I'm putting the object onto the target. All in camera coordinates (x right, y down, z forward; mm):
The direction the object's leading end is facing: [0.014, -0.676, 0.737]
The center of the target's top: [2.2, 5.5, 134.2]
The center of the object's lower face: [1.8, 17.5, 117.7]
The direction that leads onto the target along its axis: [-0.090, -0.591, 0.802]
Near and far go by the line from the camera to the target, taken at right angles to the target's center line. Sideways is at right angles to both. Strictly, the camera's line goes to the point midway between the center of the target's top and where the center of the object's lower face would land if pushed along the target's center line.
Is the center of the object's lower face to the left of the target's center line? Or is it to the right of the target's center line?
Left
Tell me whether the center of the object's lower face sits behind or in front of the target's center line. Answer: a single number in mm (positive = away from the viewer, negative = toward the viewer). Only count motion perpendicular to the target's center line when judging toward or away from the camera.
-0.3
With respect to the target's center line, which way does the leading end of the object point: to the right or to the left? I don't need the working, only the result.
Right
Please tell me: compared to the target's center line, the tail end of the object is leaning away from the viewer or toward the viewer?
Away
